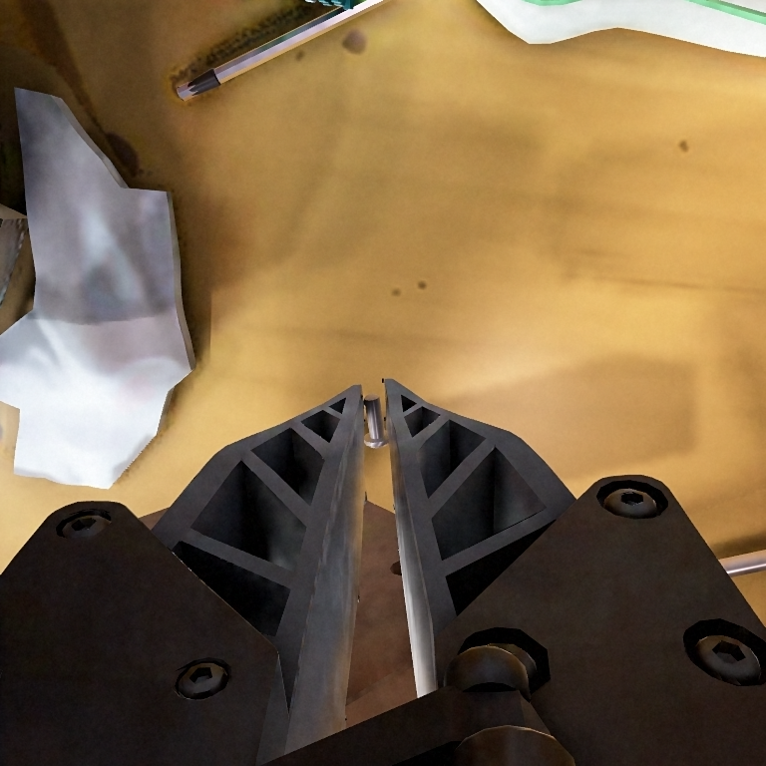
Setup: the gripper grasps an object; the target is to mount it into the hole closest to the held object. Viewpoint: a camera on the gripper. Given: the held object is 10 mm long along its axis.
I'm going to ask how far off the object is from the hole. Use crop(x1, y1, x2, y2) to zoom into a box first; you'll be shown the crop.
crop(240, 300, 610, 670)
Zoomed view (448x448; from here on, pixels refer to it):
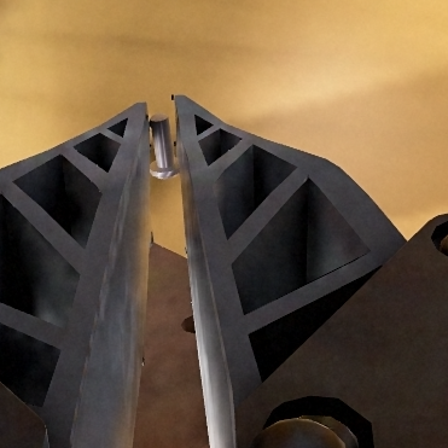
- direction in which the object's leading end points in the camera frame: [0.14, 0.93, 0.35]
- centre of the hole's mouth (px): (200, 323)
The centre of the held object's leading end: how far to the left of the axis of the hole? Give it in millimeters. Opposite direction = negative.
+1.8
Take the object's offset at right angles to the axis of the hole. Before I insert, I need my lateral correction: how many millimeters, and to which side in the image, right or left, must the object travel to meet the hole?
1.8 mm, right
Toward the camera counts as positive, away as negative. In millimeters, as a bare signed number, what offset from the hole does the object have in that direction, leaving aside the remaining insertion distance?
4.1
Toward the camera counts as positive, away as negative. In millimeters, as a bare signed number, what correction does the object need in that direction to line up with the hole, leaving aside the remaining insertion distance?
-4.1
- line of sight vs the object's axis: 64°
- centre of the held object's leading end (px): (168, 175)
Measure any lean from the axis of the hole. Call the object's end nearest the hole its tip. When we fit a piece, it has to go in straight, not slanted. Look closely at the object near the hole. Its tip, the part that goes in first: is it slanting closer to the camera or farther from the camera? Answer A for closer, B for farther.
B
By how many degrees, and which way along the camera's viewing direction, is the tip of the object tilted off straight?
6° away from the camera
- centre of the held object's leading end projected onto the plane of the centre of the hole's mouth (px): (190, 337)
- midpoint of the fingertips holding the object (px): (166, 150)
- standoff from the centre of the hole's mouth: 27.6 mm
